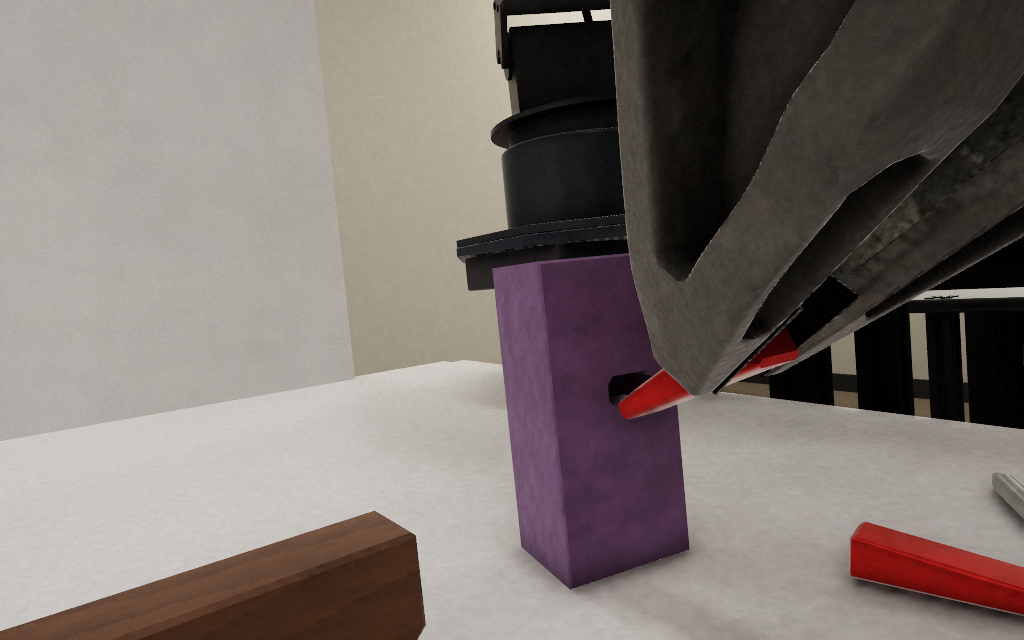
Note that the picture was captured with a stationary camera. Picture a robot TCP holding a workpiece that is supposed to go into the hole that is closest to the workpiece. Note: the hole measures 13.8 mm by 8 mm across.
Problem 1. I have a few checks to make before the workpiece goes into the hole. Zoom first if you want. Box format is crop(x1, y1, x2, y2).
crop(540, 340, 710, 510)
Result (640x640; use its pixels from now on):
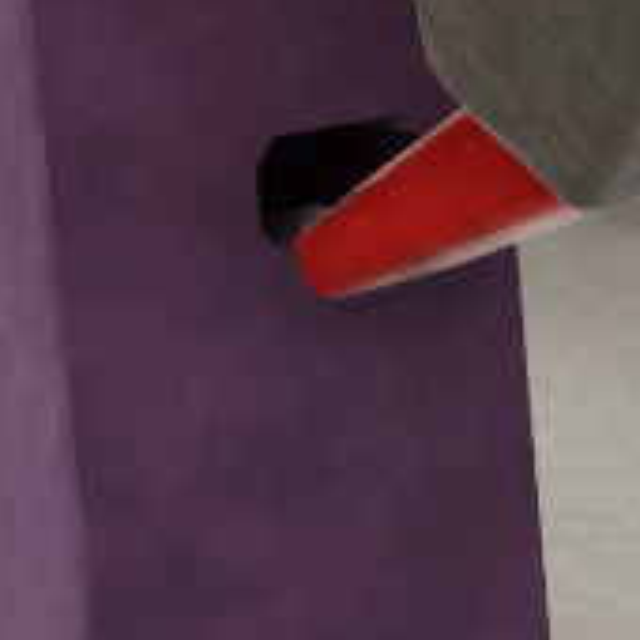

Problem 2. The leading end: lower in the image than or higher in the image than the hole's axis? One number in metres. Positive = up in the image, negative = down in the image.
-0.004

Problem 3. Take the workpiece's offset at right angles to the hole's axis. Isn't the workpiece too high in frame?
No
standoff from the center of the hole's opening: 0.012 m
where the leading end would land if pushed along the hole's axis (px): (257, 225)
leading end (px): (364, 254)
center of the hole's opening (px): (345, 182)
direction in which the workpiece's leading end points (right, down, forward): [-0.39, 0.42, 0.82]

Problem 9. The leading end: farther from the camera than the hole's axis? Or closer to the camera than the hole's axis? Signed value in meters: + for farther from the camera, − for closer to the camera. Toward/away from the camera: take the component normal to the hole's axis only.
-0.006

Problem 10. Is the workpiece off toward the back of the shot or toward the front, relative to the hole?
Toward the front

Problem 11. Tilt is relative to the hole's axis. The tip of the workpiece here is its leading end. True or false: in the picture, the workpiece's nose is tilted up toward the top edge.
False

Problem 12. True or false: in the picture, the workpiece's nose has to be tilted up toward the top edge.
True

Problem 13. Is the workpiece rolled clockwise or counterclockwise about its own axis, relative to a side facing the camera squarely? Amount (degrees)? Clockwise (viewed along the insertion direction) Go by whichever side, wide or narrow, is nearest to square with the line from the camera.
clockwise, 11°

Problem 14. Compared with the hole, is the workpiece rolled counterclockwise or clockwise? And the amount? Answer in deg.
counterclockwise, 2°
